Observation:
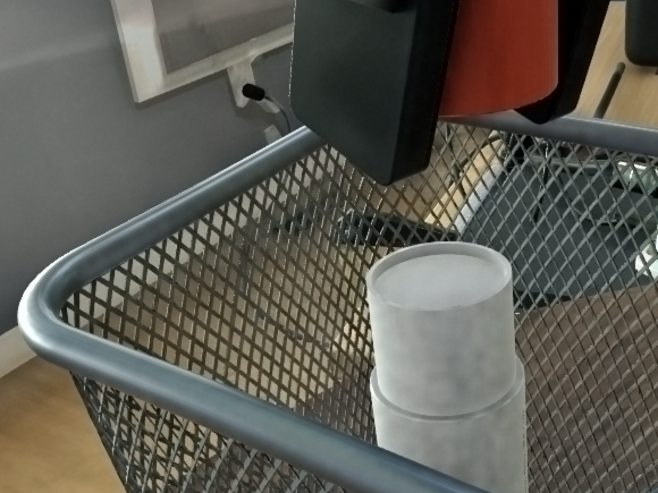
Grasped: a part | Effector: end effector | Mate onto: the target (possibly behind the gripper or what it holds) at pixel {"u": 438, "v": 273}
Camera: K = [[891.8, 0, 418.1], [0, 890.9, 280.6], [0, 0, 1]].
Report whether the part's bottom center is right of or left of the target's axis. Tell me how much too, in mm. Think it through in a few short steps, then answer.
Bottom at (459, 86), target at (438, 273)
Gap along the axis ≈ 30.7 mm
Pushed straight on, it lands at (471, 282)
Its miss has a component of 31.8 px right
Scale that way ≈ 6.44 px/mm
Offset = 31.8 / 6.44 = 4.9 mm
=> right, 4.9 mm
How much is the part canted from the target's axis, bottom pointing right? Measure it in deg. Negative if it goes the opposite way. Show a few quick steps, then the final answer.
Bottom at (459, 86)
10 mm back along its center line: (456, 12)
If it were straight, that would be at (454, 12)
The difference has a component of 1.2 px right
At about 7.6 px/mm, that's 1.2 / 7.6 = 0.2 mm
Its tail end leans asin(0.2 / 10) = 1° that way, so its bottom points left
=> -1
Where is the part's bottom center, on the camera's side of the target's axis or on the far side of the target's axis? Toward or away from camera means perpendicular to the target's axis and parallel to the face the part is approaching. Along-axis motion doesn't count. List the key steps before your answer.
Bottom at (459, 86), target at (438, 273)
Gap along the axis ≈ 30.7 mm
Pushed straight on, it lands at (471, 282)
Its miss has a component of 11.3 px towards the camera
Scale that way ≈ 3.06 px/mm
Offset = 11.3 / 3.06 = 3.7 mm
=> camera's side
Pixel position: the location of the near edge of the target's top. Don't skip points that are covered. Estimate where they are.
(440, 310)
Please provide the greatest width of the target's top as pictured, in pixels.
145 px
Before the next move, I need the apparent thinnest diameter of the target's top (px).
69 px
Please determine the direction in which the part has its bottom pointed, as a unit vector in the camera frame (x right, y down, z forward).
[0.07, 0.88, 0.47]
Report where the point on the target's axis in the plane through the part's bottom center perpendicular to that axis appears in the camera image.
(423, 82)
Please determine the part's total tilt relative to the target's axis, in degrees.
1 degree
